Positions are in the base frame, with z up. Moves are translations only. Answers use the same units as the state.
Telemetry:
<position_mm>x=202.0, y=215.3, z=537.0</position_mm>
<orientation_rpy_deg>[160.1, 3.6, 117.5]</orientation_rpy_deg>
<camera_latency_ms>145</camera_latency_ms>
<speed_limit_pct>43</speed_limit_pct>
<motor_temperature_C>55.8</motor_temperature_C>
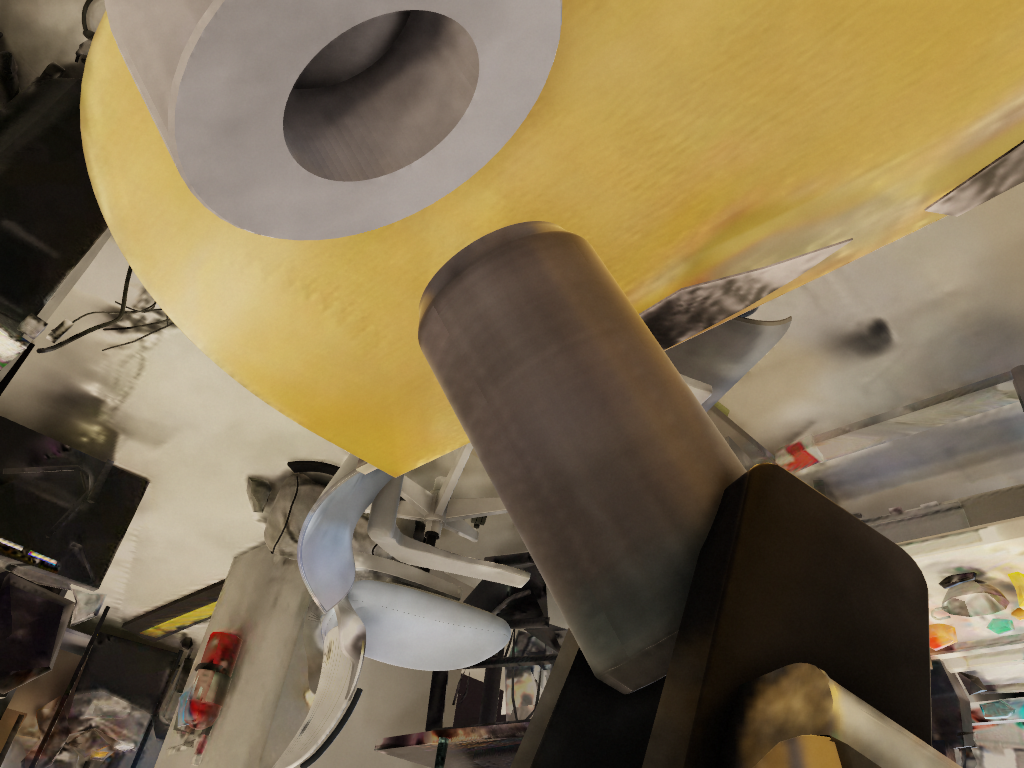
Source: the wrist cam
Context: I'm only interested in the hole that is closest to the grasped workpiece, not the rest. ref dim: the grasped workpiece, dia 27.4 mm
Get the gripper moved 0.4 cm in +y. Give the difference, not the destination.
x=0.0, y=4.0, z=0.0
